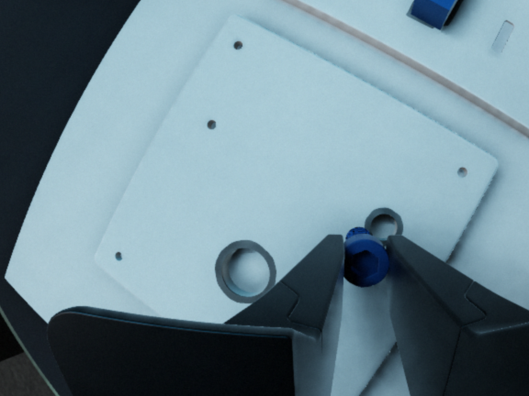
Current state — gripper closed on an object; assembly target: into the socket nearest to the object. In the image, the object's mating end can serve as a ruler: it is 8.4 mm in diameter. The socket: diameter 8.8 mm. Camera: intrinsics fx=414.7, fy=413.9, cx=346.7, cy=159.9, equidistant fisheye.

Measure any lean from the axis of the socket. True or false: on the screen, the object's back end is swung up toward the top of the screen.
False
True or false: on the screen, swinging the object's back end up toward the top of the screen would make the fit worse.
False
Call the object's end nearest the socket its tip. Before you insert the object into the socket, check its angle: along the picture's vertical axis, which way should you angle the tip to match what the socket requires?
Down
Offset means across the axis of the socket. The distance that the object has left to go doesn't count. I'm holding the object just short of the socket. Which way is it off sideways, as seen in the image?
Left.
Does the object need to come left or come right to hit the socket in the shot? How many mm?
Right, 8 mm
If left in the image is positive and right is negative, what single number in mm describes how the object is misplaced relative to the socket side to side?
+8 mm
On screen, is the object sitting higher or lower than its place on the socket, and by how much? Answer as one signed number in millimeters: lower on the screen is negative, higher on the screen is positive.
-4 mm
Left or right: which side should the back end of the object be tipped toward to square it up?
Left
